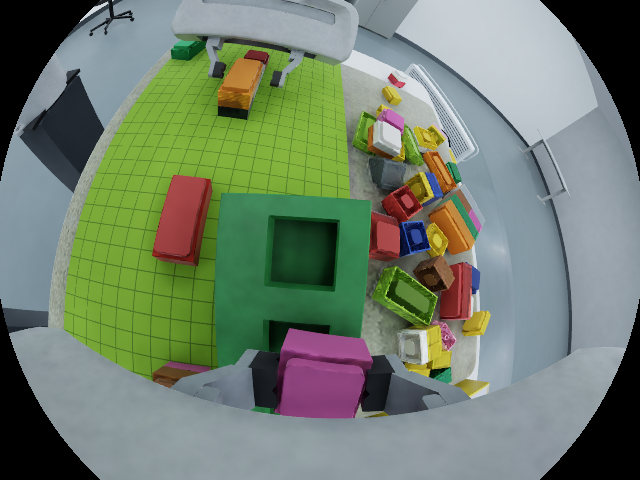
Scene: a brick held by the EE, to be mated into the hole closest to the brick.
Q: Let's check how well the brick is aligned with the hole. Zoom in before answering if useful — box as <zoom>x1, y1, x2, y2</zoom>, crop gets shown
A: <zoom>180, 230, 390, 440</zoom>
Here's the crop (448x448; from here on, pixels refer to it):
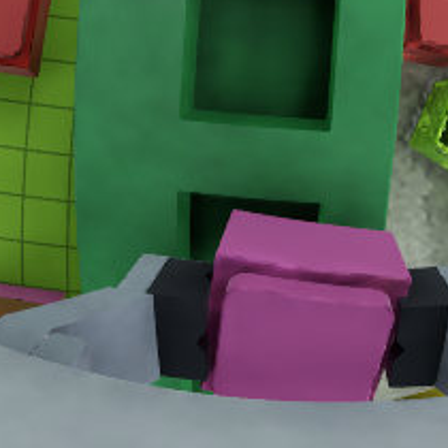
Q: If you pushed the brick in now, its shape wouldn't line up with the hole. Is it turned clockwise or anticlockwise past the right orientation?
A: It's turned clockwise past it.
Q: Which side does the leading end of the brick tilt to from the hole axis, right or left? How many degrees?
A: Right, 1 degree
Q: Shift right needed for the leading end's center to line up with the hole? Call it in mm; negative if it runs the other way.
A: -12
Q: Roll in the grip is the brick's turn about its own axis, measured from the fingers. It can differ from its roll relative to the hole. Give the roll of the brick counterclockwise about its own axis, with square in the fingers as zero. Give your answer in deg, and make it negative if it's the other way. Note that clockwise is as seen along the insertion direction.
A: -7
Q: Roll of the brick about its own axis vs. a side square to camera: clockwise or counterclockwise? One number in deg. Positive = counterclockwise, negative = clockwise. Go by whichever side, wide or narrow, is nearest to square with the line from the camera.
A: -8
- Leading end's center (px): (300, 288)
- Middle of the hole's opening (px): (247, 263)
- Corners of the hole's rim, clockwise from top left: (177, 190), (324, 203), (313, 324), (177, 311)
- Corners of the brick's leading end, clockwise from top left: (232, 208), (393, 231), (360, 353), (216, 333)
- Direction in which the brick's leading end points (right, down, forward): [0.01, 0.00, 1.00]
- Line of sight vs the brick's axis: 32 degrees
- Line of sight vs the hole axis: 28 degrees
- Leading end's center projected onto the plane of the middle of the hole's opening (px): (300, 265)
